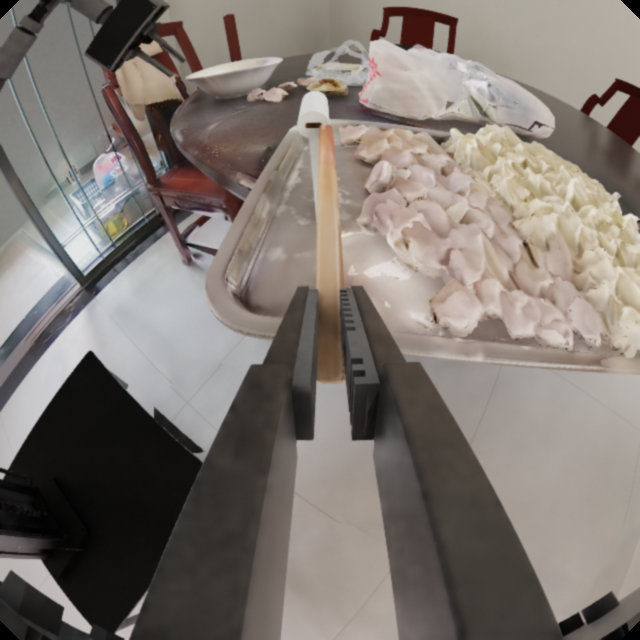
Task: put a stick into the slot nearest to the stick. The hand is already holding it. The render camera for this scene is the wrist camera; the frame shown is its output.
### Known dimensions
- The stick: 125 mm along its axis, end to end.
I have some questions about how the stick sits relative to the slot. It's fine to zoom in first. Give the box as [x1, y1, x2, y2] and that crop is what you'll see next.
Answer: [270, 90, 370, 190]
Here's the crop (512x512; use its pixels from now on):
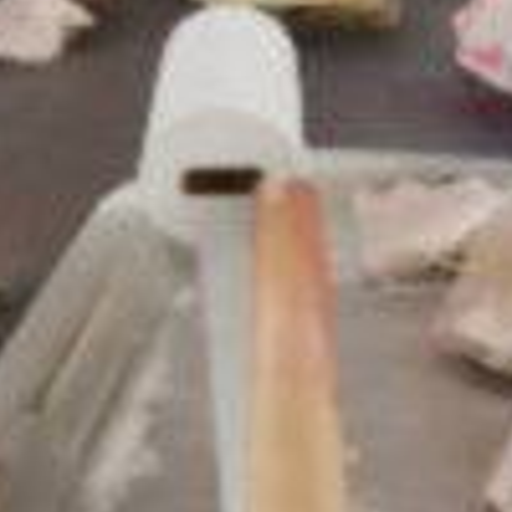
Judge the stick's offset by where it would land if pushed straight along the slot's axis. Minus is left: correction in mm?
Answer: -6.3 mm
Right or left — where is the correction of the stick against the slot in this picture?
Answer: Left
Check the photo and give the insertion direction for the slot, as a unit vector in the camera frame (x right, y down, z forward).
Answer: [0.00, -0.83, 0.55]
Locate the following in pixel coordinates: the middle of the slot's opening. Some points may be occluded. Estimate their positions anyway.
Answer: (222, 181)
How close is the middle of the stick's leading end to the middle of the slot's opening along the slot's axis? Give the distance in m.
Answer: 0.0018 m
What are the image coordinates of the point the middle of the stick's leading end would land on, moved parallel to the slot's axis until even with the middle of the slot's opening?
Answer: (284, 179)
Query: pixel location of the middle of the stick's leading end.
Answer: (285, 185)
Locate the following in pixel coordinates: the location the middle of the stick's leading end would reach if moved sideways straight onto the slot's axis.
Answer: (221, 186)
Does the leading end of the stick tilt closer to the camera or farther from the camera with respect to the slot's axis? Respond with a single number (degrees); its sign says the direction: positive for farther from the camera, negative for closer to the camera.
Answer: -12
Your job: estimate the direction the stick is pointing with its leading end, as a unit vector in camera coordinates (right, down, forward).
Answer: [0.00, -0.93, 0.38]
